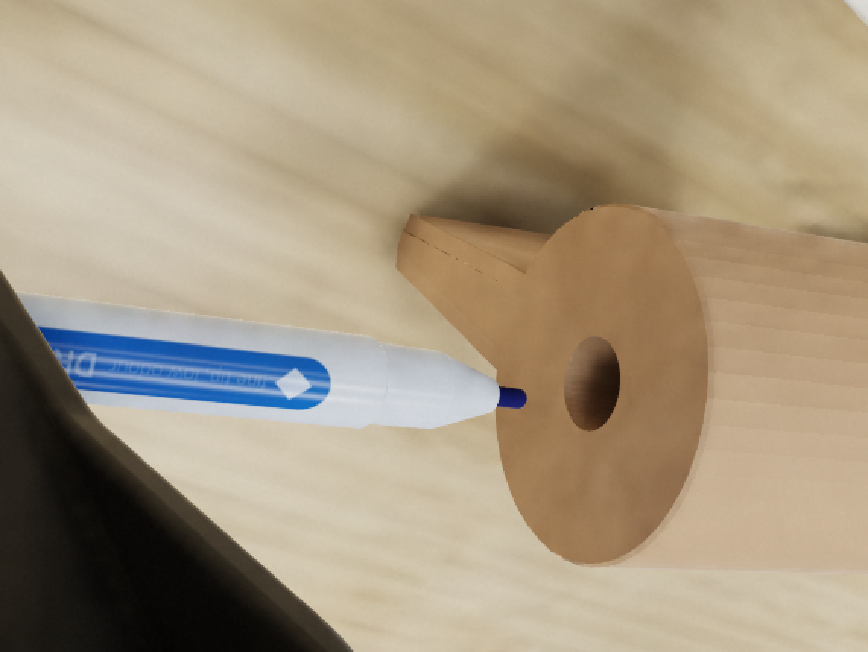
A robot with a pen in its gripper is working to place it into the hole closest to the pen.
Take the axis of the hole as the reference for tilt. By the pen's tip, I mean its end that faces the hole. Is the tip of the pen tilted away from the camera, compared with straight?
Yes
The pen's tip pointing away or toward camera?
away
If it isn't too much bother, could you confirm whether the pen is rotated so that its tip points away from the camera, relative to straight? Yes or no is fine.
Yes
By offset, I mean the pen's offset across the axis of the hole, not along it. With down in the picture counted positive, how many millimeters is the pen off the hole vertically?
3 mm
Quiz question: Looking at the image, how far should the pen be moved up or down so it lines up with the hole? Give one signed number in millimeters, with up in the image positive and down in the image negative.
+3 mm
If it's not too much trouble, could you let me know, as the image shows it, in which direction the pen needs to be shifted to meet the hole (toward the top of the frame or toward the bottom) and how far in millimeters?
Toward the top of the frame, 3 mm
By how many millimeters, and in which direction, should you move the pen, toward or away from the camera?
3 mm away from the camera
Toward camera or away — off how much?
3 mm toward the camera.
